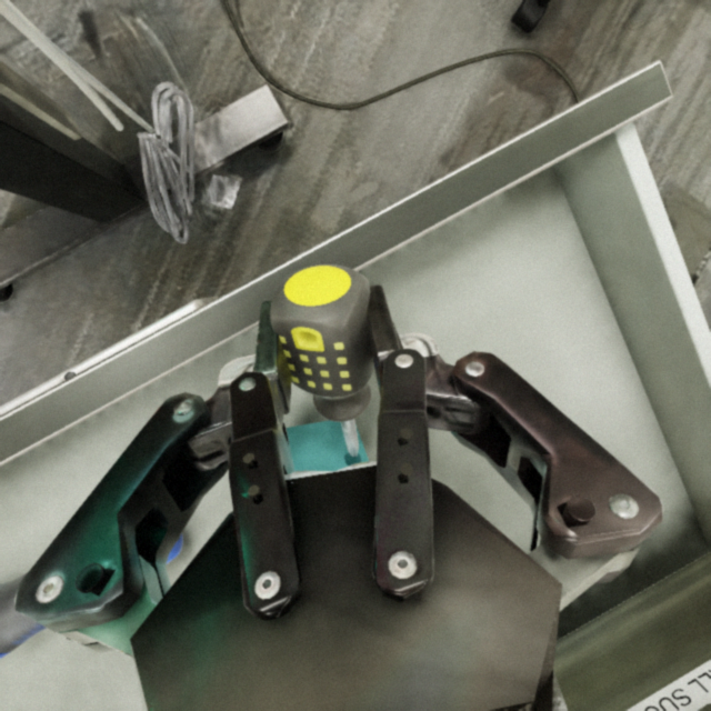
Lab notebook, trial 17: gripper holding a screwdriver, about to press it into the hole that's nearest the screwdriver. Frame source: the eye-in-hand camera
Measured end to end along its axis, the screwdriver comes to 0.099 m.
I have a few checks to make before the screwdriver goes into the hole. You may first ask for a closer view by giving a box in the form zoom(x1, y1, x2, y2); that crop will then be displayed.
zoom(290, 390, 410, 510)
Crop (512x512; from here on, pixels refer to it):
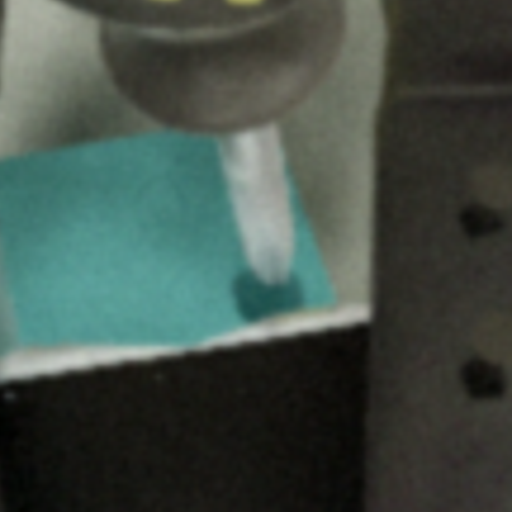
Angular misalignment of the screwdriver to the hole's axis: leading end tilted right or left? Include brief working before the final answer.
Leading end at (277, 277)
30 mm back along its center line: (238, 107)
If it were straight, that would be at (300, 97)
The difference has a component of 59.4 px left
At about 10.09 px/mm, that's 59.4 / 10.09 = 5.9 mm
Its tail end leans asin(5.9 / 30) = 11° that way, so its leading end points right
=> Right
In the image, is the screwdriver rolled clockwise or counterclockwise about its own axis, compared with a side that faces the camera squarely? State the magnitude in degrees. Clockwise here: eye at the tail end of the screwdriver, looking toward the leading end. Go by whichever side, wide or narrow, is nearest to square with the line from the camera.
Unclear from this view: somewhere between 22° clockwise and 6° counterclockwise. I'd look again from closer, or from another side.
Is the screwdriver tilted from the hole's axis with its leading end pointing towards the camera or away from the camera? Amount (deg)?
3° away
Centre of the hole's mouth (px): (268, 295)
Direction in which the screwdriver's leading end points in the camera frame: [0.13, 0.71, 0.69]
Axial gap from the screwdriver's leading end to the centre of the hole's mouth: 3.1 mm
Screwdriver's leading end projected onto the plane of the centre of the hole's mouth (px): (275, 294)
